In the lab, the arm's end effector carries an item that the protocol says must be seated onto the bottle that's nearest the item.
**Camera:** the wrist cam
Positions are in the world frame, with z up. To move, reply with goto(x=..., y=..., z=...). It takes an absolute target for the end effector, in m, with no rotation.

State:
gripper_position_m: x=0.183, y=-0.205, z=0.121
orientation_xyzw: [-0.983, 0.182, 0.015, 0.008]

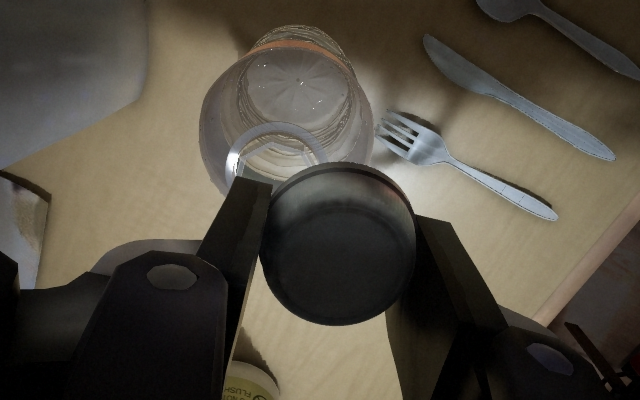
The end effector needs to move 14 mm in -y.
goto(x=0.183, y=-0.219, z=0.121)
